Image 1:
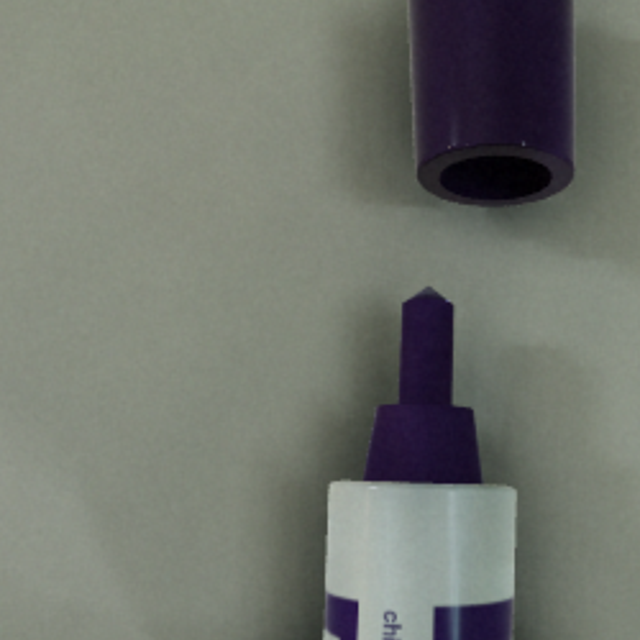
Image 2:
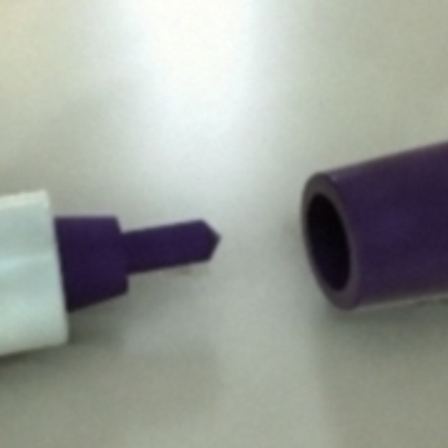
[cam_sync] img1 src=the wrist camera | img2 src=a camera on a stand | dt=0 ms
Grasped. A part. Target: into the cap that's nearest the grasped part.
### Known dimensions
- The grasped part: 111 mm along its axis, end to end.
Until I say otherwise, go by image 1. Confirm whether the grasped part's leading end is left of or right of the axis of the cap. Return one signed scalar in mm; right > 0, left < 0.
-6.5

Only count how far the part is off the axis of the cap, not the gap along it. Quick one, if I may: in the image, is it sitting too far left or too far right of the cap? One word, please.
left

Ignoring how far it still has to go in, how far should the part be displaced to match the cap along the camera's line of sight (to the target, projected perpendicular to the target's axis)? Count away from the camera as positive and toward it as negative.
-1.5 mm

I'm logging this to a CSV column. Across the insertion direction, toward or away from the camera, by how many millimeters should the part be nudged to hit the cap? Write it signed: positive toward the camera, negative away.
1.5

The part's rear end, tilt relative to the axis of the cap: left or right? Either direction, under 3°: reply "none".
none

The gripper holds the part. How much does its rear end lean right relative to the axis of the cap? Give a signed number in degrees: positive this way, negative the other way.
-1

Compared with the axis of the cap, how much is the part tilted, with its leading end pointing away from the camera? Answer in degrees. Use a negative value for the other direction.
1
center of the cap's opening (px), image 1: (495, 179)
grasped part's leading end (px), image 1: (428, 285)
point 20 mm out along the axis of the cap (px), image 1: (498, 382)
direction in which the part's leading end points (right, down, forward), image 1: [0.03, -0.92, 0.38]
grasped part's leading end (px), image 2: (221, 237)
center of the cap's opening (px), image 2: (327, 241)
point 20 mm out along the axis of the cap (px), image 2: (154, 277)
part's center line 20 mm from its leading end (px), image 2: (49, 266)
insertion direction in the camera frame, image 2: [0.96, -0.15, 0.25]
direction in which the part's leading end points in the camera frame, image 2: [0.96, -0.13, 0.25]
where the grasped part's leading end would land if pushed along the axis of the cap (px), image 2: (303, 221)
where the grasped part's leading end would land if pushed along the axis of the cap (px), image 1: (430, 185)
